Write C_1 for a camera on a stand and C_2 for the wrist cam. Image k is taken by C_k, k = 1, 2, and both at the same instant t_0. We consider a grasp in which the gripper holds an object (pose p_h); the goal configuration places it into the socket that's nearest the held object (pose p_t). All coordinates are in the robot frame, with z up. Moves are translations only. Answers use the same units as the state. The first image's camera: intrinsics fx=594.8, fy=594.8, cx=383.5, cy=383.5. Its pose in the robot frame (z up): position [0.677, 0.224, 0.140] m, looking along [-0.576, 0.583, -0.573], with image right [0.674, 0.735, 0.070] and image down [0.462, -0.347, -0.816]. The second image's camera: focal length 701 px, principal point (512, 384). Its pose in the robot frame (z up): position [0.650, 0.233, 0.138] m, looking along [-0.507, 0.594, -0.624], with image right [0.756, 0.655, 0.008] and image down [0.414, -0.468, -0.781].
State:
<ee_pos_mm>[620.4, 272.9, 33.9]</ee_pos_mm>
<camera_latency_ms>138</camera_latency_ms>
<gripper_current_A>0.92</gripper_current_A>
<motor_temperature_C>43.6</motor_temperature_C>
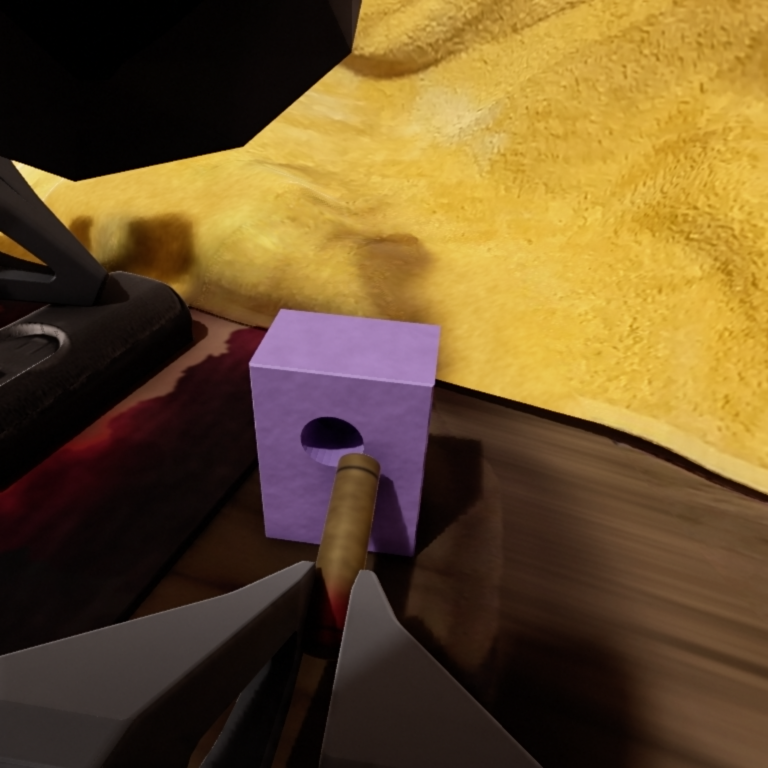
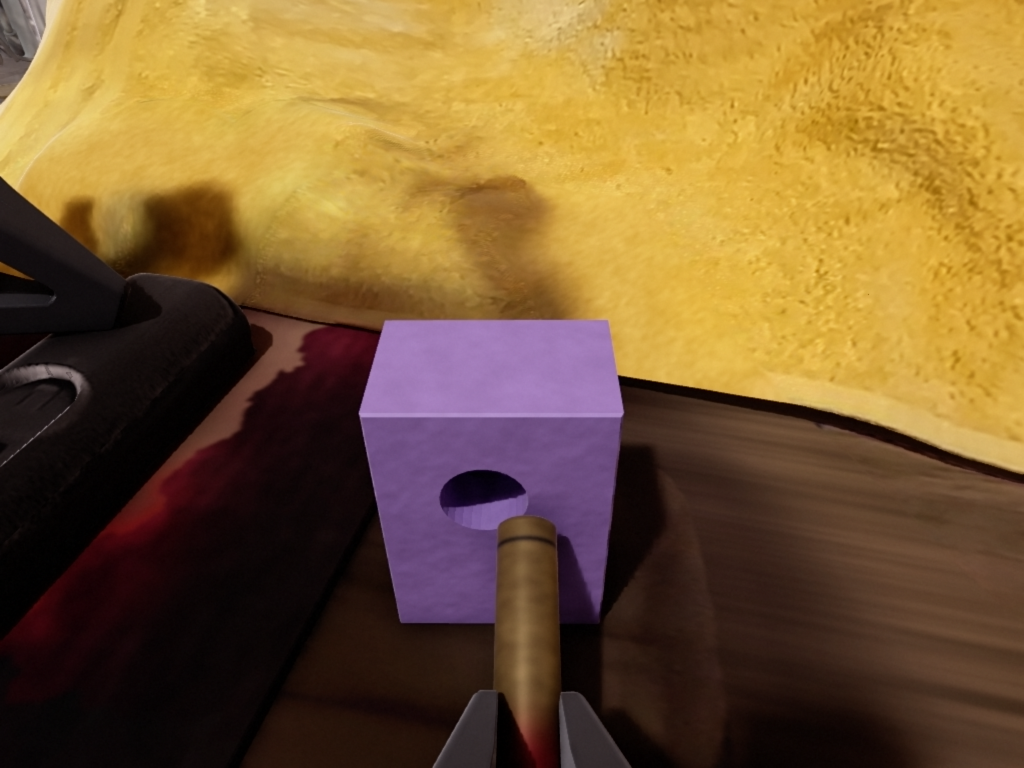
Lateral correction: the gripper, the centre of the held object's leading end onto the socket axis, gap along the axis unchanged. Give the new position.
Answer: [614.6, 268.0, 35.5]
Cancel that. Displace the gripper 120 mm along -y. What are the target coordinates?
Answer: [620.4, 152.9, 33.9]
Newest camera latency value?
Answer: 138 ms
